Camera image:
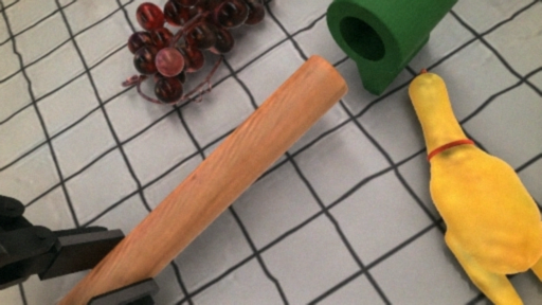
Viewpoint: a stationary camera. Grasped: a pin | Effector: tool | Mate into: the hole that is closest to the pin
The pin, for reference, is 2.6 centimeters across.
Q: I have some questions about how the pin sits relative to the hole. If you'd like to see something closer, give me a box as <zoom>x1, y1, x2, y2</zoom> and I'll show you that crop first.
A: <zoom>150, 0, 440, 290</zoom>
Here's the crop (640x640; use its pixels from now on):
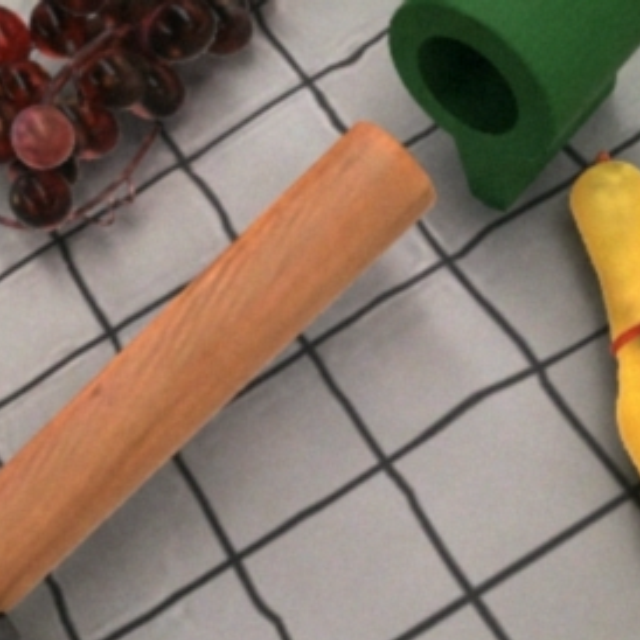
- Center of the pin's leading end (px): [398, 160]
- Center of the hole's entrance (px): [465, 87]
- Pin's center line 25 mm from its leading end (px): [320, 236]
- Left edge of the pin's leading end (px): [359, 119]
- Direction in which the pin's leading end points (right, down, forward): [0.72, -0.69, -0.02]
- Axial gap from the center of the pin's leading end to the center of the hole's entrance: 24.6 mm
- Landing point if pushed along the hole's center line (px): [466, 87]
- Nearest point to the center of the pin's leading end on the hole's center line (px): [398, 160]
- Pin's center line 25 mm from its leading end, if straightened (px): [327, 238]
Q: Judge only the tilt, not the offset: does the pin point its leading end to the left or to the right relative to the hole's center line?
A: Right
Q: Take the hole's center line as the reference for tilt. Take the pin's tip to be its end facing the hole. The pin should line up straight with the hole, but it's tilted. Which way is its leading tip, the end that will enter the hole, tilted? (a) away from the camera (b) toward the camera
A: b
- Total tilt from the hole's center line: 9°
